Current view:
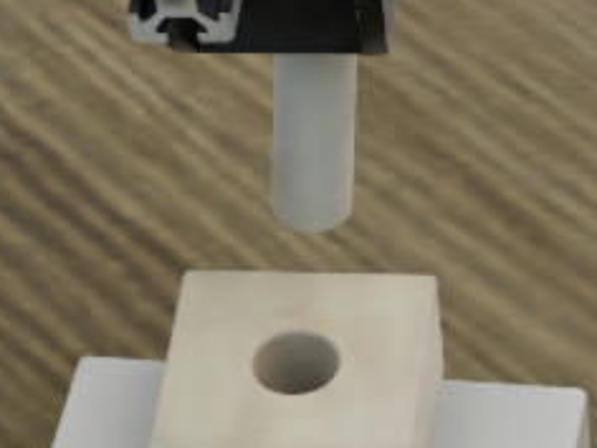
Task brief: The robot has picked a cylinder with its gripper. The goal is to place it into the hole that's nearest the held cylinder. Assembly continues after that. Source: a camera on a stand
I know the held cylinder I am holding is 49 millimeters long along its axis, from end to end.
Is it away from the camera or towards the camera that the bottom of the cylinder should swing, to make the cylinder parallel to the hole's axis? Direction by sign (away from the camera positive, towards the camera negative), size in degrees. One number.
-1.4

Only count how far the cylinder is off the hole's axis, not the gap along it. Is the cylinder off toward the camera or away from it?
toward

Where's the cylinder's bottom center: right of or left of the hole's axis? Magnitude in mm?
3.5 mm right

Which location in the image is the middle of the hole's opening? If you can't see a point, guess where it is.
[295, 361]

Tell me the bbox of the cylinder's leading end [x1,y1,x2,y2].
[271, 176, 351, 233]

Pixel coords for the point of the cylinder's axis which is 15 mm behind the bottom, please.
[314, 105]

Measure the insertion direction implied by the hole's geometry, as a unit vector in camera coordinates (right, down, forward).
[0.09, 0.71, 0.69]

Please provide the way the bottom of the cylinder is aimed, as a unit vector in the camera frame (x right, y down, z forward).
[0.01, 0.70, 0.71]

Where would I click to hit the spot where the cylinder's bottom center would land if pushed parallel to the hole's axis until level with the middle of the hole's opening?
[327, 369]

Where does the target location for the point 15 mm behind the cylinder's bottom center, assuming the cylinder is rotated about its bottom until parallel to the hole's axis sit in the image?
[301, 103]
